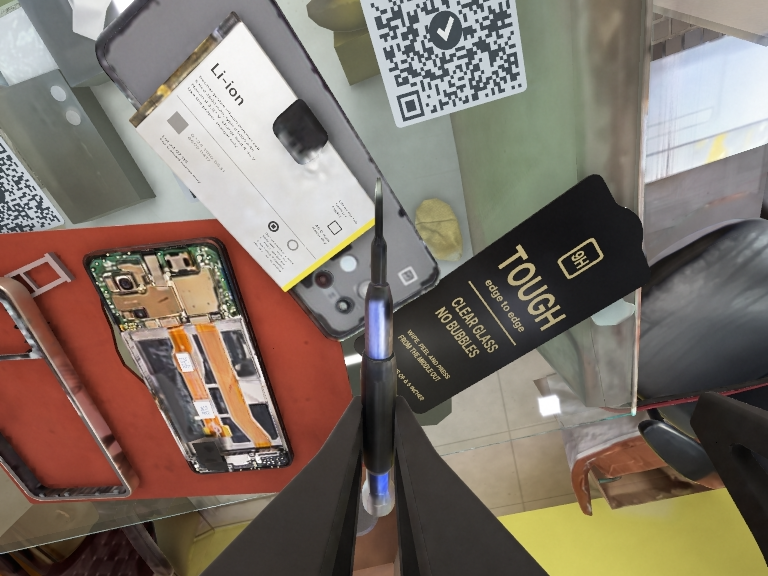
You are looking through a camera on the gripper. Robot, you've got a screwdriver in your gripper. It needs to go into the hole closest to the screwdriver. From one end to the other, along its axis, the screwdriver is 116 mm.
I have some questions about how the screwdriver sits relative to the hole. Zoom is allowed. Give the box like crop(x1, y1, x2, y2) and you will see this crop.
crop(250, 336, 490, 576)
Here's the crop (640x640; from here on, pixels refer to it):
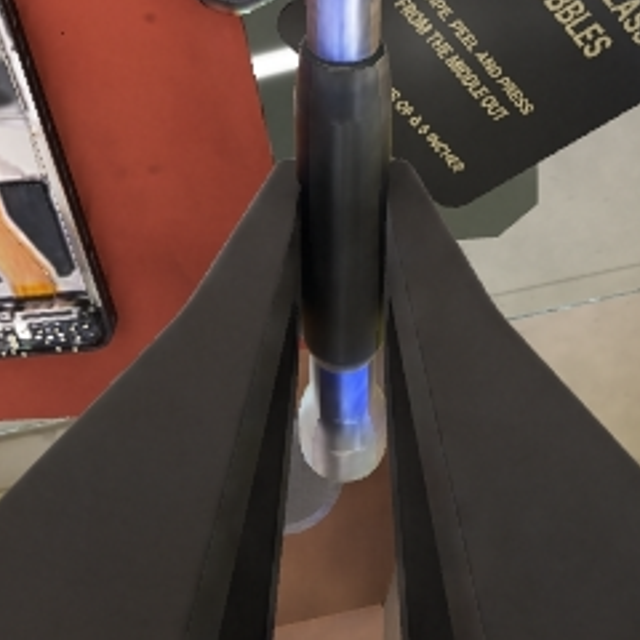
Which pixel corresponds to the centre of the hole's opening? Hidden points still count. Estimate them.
(284, 469)
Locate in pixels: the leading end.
(343, 439)
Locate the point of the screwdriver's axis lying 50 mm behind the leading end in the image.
(342, 168)
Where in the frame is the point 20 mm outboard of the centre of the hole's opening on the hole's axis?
(281, 386)
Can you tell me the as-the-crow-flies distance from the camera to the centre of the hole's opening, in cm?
16.4 cm
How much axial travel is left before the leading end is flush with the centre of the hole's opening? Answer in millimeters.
20.9 mm
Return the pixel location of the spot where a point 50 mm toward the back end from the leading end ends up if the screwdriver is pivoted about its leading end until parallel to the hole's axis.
(342, 166)
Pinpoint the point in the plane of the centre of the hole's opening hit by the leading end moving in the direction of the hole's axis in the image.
(343, 527)
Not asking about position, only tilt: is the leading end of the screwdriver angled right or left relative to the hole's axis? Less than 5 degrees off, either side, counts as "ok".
ok
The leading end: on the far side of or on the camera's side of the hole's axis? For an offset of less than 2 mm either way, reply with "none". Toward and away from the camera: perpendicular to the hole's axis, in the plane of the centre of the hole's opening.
camera's side
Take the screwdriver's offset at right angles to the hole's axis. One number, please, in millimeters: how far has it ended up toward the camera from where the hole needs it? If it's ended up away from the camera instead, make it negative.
+9.1 mm
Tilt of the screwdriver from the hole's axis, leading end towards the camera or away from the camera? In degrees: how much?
0 degrees
